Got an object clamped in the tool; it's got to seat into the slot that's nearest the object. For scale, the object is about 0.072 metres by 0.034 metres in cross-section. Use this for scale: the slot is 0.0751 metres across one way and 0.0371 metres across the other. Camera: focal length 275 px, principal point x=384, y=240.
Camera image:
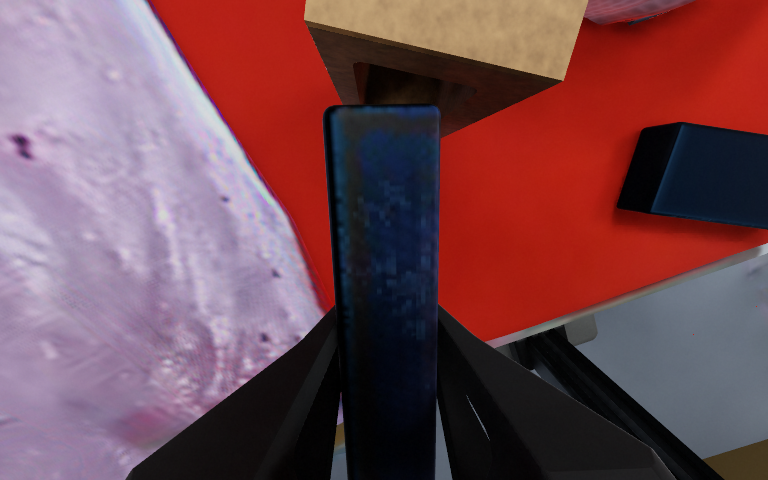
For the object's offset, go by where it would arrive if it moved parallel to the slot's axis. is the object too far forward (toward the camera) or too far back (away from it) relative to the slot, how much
too far forward, 5.7 mm
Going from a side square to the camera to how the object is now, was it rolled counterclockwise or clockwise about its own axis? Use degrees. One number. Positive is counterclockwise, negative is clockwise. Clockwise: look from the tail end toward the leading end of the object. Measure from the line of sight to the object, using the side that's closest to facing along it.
-2
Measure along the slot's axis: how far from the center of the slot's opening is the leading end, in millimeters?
10.4 mm
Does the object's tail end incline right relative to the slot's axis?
yes
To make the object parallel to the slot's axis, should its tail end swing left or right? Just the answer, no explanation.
left
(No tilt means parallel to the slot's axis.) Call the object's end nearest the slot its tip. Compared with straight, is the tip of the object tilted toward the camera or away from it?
The tip is tilted 2° away from the camera.
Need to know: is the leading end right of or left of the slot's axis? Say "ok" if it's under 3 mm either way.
left
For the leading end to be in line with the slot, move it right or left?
right
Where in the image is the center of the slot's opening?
x=403, y=105
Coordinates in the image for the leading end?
x=378, y=125
